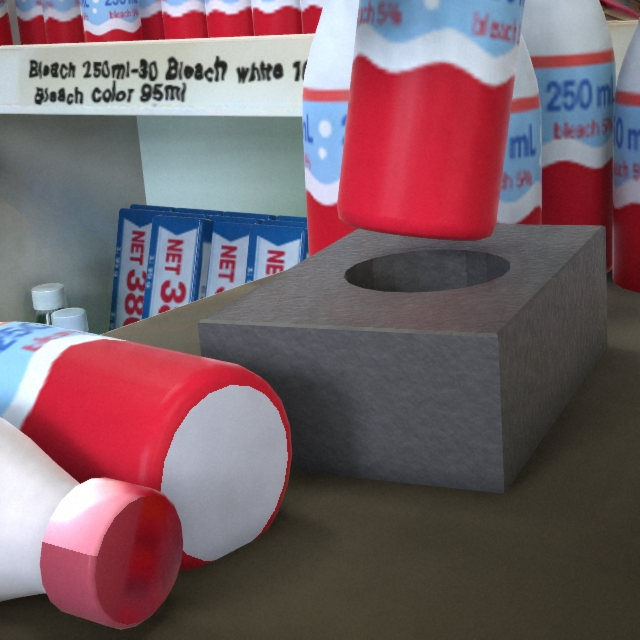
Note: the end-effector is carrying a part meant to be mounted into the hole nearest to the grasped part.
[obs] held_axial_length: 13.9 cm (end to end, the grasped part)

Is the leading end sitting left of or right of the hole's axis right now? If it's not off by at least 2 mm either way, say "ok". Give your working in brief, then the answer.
Leading end at [414, 231], hole at [426, 269]
Gap along the axis ≈ 8.3 mm
Pushed straight in, it lands at [416, 259]
Its miss has a component of 10.2 px left
Scale that way ≈ 3.56 px/mm
Offset = 10.2 / 3.56 = 2.9 mm
So: Left

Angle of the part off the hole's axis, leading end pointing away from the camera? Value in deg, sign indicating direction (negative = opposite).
-8

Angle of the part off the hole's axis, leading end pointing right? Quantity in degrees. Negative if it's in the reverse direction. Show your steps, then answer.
Leading end at [414, 231]
50 mm back along its center line: [435, 53]
If it were straight, that would be at [404, 53]
The difference has a component of 31.5 px right
At about 3.63 px/mm, that's 31.5 / 3.63 = 8.7 mm
Its upper end leans asin(8.7 / 50) = 10° that way, so its leading end points left
So: -10

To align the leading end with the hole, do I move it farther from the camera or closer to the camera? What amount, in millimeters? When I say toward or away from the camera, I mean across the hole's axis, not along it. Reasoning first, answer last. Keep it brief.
Leading end at [414, 231], hole at [426, 269]
Gap along the axis ≈ 8.3 mm
Pushed straight in, it lands at [416, 259]
Its miss has a component of 10.4 px farther from the camera
Scale that way ≈ 0.84 px/mm
Offset = 10.4 / 0.84 = 12.4 mm
So: Closer, 12.4 mm
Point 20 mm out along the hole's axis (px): [423, 198]
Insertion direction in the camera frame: [0.08, 0.96, 0.27]
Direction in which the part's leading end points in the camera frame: [-0.11, 0.98, 0.15]
